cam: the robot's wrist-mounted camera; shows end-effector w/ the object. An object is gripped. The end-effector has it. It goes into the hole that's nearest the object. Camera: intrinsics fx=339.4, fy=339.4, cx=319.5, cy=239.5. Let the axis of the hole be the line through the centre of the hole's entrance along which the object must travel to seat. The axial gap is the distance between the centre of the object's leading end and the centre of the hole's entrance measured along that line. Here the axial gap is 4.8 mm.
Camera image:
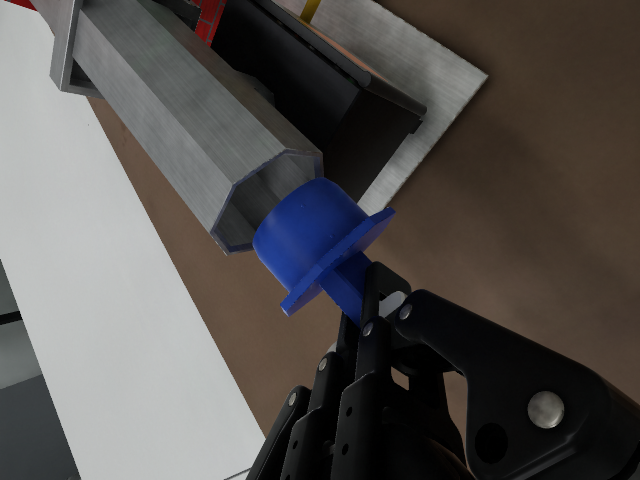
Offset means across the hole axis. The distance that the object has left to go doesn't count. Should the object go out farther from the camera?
No

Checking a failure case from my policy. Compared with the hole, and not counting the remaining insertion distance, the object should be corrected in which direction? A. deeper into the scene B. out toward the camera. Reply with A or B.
B

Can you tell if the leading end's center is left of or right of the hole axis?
right

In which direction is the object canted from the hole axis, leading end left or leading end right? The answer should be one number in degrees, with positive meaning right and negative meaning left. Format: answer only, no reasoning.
-1

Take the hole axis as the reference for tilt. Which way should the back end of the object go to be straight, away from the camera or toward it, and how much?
Toward the camera, 9 degrees.

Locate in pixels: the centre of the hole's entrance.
(273, 206)

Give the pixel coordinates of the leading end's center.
(291, 214)

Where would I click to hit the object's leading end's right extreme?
(328, 180)

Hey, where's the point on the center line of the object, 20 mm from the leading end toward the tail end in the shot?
(320, 245)

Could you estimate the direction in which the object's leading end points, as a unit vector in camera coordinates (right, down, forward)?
[-0.68, -0.71, 0.19]

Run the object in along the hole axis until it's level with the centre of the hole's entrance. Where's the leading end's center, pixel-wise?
(285, 207)
